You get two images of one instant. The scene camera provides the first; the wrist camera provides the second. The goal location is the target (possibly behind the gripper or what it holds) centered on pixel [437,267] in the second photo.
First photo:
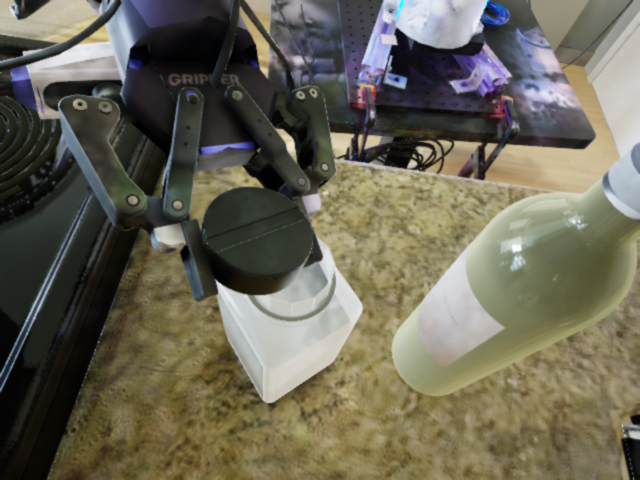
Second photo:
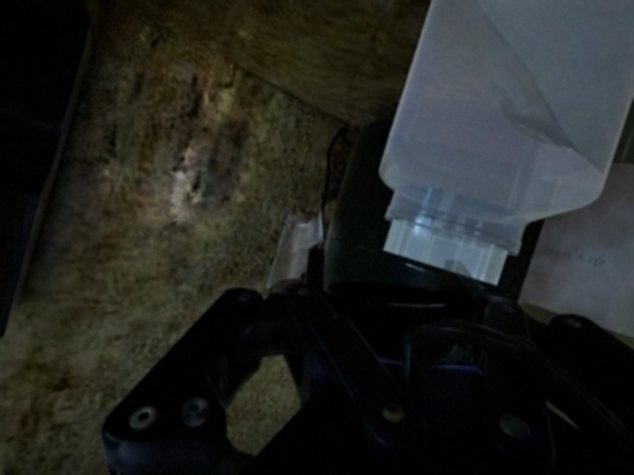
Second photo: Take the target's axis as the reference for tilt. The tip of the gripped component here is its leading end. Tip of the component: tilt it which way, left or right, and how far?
13° to the right
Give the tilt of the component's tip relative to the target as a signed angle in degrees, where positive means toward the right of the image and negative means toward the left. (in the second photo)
-13°
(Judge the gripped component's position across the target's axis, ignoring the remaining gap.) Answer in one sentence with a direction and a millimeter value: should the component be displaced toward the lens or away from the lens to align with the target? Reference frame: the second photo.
It should be displaced 14.7 mm away from the lens.
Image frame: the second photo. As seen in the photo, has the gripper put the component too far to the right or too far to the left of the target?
It has put it too far to the left.
